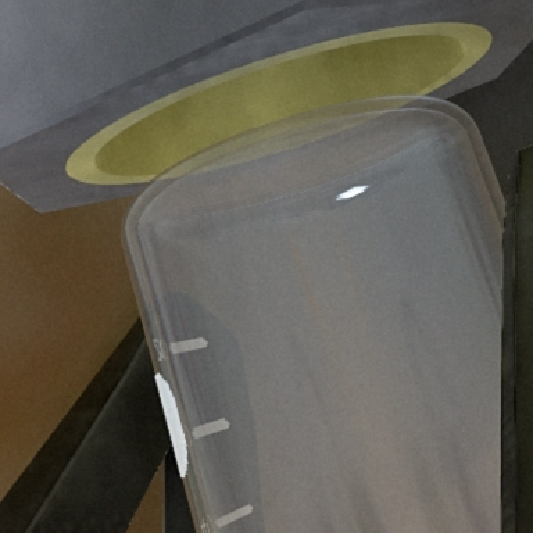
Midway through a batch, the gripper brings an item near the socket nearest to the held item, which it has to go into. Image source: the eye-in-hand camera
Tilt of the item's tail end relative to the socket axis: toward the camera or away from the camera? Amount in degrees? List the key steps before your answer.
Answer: If it were straight, the item would be seen about 81° from end-on
It's seen about 77° from end-on
Its tail end leans 81 - 77 = 4° toward the camera, so its leading end points away from the camera
Answer: Toward, 4°
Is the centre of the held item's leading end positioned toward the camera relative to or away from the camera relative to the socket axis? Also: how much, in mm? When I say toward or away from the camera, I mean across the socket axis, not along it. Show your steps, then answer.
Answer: Leading end at (292, 154), socket at (283, 112)
Gap along the axis ≈ 5.0 mm
Pushed straight in, it lands at (278, 112)
Its miss has a component of 0.8 px toward the camera
Scale that way ≈ 1.8 px/mm
Offset = 0.8 / 1.8 = 0.4 mm
Answer: Toward, 0.4 mm
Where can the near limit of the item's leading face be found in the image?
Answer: (278, 112)
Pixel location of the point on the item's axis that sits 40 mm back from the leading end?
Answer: (405, 518)
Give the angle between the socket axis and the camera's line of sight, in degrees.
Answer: 78°
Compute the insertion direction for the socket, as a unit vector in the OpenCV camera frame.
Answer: [-0.31, -0.93, 0.21]
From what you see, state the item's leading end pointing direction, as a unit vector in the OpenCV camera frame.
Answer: [-0.30, -0.92, 0.27]
